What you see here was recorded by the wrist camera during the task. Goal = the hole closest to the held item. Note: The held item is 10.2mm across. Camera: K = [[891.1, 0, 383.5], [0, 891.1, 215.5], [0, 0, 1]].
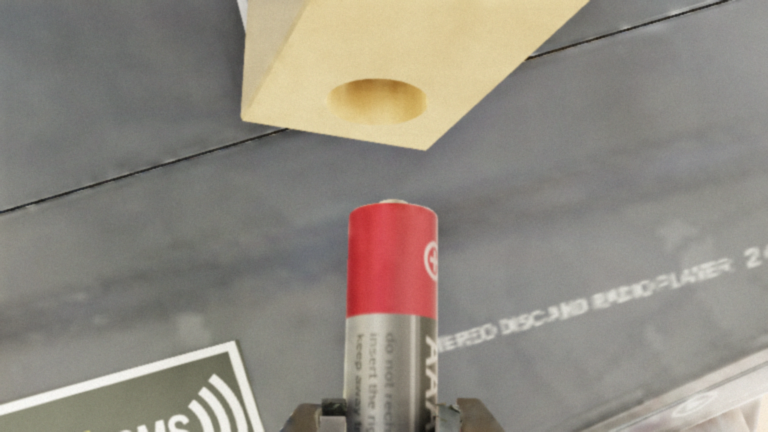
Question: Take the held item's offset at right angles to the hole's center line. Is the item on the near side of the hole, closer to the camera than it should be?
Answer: Yes

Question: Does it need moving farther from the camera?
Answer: Yes.

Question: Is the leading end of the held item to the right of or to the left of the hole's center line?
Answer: Right

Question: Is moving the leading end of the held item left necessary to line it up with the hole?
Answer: Yes
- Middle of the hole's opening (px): [376, 103]
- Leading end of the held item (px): [393, 203]
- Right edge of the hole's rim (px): [428, 103]
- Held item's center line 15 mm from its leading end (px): [391, 331]
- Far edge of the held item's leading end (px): [393, 214]
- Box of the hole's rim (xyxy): [325, 78, 428, 125]
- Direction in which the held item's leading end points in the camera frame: [0.02, -0.96, 0.27]
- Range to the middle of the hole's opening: 11.1 cm
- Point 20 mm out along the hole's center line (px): [375, 258]
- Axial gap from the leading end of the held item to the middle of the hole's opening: 13.9 mm
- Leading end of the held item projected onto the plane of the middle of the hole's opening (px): [393, 95]
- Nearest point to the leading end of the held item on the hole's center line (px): [376, 208]
